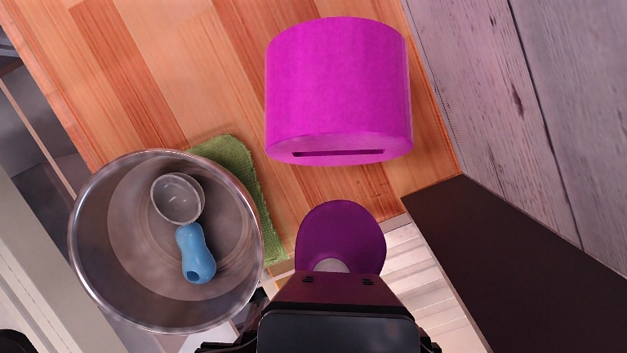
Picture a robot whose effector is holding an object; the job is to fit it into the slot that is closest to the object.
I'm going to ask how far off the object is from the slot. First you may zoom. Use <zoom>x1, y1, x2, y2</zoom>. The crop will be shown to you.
<zoom>260, 120, 450, 310</zoom>
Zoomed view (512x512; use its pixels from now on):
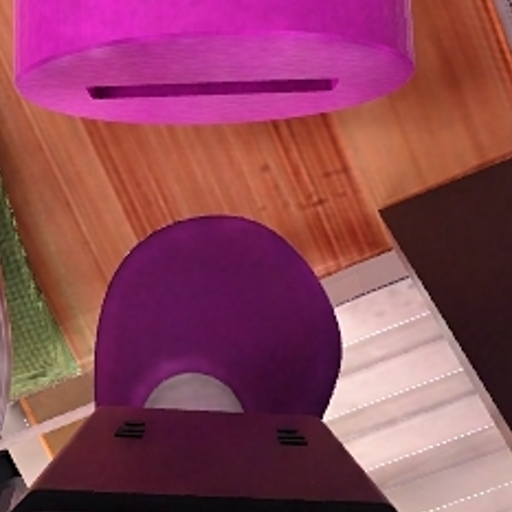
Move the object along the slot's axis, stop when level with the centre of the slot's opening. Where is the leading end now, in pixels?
(212, 94)
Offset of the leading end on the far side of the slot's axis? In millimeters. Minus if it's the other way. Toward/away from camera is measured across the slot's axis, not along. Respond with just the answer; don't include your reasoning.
4.5
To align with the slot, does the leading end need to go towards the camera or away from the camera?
towards
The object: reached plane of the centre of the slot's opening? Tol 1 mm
no
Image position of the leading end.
(216, 215)
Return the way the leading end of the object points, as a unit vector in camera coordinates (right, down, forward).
[0.01, -0.99, 0.14]
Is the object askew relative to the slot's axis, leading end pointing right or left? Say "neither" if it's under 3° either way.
neither
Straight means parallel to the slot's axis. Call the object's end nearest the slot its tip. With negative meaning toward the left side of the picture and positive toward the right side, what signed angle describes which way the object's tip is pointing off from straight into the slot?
+2°
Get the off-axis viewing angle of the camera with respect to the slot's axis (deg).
77
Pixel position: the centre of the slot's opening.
(211, 88)
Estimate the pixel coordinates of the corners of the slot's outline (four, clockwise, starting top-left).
(84, 86), (340, 77), (333, 90), (92, 99)
